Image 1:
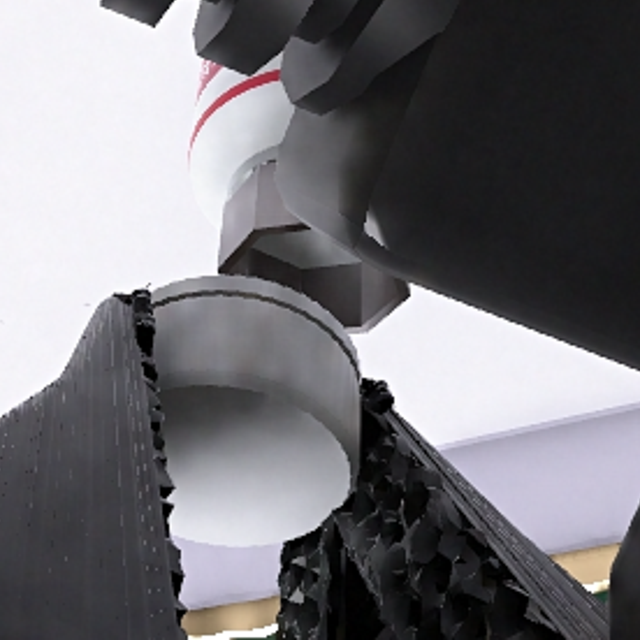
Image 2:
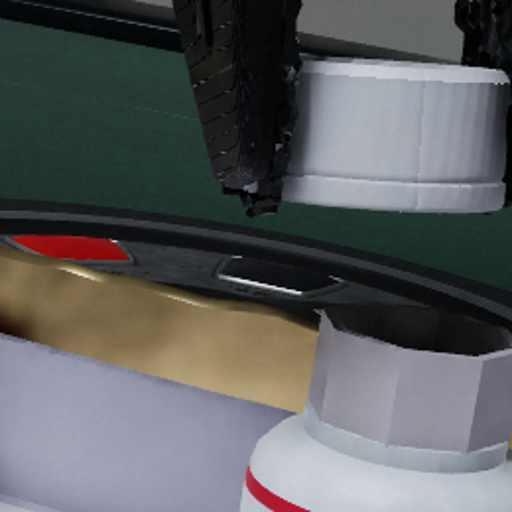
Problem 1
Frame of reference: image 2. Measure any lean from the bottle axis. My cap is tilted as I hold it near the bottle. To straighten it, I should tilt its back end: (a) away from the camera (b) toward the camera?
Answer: b

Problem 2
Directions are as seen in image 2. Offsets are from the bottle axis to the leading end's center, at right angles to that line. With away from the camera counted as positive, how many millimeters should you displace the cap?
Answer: 4.5 mm

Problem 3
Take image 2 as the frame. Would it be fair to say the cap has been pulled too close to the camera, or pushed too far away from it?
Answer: pulled

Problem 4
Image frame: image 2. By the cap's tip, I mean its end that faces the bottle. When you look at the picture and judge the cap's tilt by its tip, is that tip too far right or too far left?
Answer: The tip is too far right.

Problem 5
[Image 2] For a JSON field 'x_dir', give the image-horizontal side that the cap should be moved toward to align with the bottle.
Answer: right

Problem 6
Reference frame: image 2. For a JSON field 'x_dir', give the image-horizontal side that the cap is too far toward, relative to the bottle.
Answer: left
